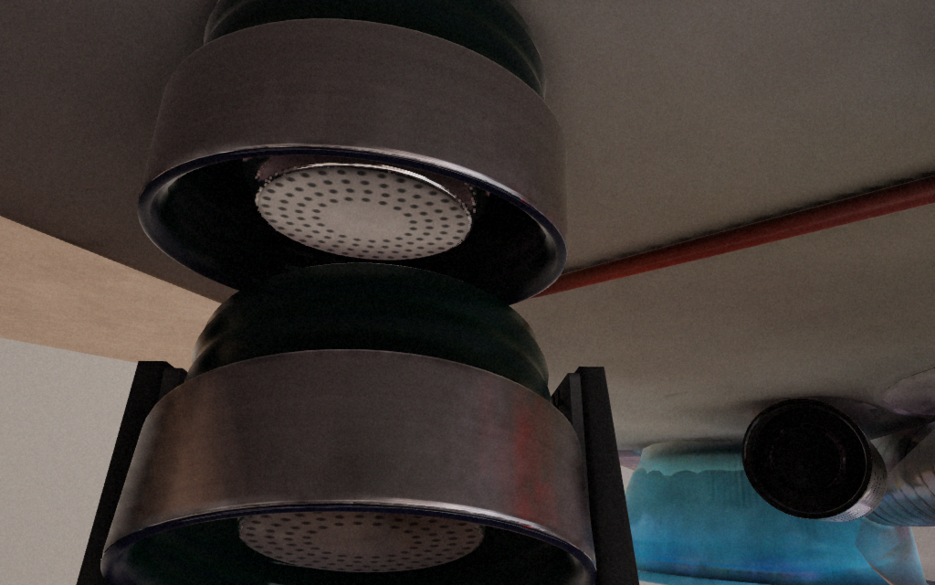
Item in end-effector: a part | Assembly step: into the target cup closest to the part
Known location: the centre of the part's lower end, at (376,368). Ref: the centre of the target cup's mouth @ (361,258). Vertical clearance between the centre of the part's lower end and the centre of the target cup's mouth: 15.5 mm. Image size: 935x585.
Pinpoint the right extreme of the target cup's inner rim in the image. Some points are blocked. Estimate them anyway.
(548,279)

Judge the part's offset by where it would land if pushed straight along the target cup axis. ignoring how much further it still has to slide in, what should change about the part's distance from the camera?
make it closer

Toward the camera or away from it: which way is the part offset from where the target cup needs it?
Away

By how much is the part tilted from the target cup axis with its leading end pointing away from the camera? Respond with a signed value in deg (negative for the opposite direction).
19

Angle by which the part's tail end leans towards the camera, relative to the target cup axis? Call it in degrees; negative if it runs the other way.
19

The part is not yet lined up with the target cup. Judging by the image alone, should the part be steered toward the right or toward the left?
Toward the left

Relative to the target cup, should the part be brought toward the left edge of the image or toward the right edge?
It should be brought toward the left edge.

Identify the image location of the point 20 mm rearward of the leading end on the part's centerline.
(368,476)

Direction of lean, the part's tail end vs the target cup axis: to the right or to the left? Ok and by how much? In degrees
0°

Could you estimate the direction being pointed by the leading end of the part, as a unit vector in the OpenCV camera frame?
[-0.02, -0.79, 0.61]

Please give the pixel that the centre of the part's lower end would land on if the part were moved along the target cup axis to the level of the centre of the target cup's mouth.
(384,287)
